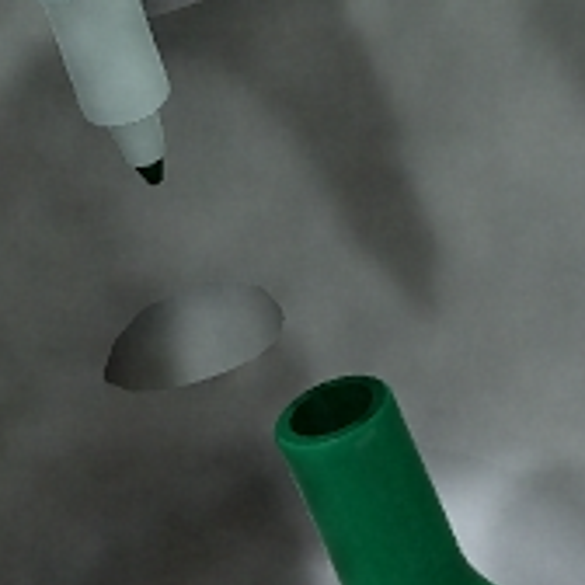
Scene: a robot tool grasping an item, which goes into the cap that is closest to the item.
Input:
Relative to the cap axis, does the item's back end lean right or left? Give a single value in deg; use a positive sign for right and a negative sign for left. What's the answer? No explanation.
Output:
4

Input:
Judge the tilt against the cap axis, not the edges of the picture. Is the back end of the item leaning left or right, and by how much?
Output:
Right, 4°

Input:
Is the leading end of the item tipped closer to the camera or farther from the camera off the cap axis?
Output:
farther

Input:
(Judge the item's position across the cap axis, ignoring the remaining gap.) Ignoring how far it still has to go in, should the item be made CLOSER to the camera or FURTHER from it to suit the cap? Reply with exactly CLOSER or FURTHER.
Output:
FURTHER

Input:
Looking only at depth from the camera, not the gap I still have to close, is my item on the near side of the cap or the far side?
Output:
It's on the near side.
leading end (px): (156, 184)
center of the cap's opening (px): (331, 409)
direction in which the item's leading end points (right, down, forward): [0.31, 0.73, 0.61]
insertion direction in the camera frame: [0.39, 0.78, 0.49]
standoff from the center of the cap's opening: 27.0 mm
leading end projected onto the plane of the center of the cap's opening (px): (280, 459)
